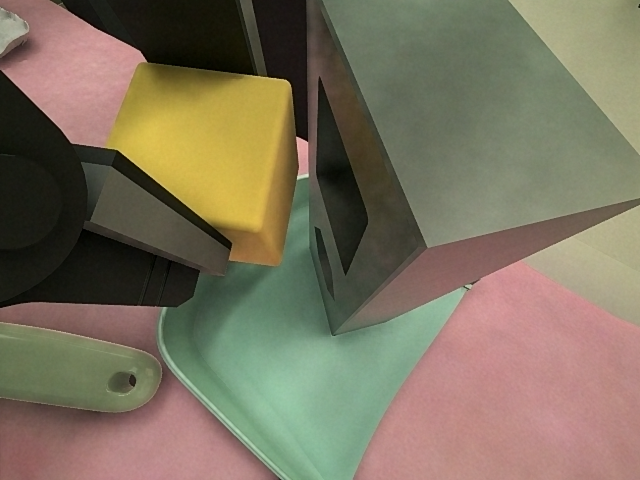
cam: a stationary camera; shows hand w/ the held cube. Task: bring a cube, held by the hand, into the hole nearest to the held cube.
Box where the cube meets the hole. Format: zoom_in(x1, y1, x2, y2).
zoom_in(0, 10, 370, 380)
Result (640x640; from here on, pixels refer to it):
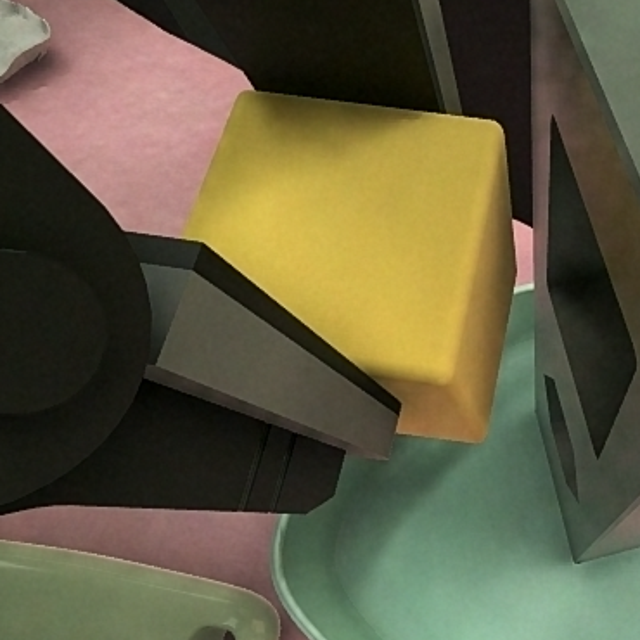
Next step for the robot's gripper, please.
Tilt the cube's tail end 19 degrees down in the image and 12 degrees towards the camera, pivoting on its leading end. Roll it 7 degrees counterclockwise, as seen from its tail end. Move the cube 2.4 mm down in the image. Then slide it straight in.
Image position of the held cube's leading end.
[494, 310]
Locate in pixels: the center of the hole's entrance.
[577, 311]
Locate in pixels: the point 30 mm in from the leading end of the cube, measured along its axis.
[281, 278]
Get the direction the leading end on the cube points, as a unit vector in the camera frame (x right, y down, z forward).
[0.99, 0.15, -0.02]
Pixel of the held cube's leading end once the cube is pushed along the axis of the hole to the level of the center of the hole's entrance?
[574, 294]
